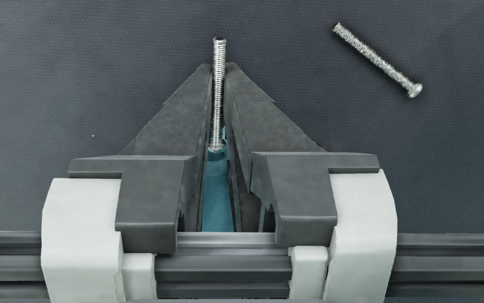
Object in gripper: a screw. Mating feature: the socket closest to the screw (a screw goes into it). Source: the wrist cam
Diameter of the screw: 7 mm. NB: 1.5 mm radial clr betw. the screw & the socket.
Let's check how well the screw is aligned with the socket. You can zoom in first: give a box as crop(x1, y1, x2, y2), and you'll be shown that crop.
crop(150, 40, 300, 190)
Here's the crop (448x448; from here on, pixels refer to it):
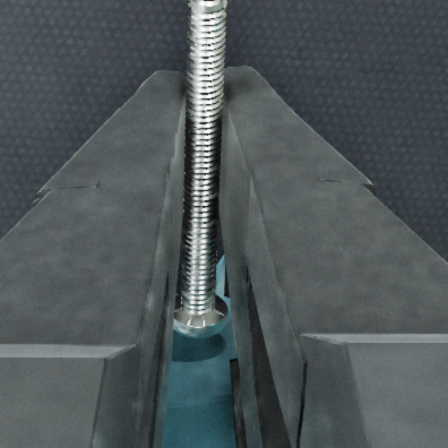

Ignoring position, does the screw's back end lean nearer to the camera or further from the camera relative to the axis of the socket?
nearer

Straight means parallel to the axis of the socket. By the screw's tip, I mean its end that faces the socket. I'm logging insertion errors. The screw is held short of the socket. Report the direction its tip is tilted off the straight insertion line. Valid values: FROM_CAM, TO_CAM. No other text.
FROM_CAM

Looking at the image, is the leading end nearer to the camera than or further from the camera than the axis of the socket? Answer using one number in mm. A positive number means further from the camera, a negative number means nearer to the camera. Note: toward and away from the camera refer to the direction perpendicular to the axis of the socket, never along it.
-0.3

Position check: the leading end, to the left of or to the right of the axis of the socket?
right

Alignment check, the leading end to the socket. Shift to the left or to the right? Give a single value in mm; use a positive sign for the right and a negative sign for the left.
-1.5
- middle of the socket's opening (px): [183, 343]
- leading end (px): [197, 326]
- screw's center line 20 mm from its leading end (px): [201, 182]
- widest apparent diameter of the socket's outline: 87 px
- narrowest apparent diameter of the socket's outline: 36 px
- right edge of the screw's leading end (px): [227, 327]
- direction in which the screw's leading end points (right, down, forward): [-0.05, 0.78, 0.63]
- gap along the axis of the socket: 2.4 mm
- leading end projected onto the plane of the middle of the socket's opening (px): [196, 344]
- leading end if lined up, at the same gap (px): [184, 324]
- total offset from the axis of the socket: 1.6 mm
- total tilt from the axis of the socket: 14°
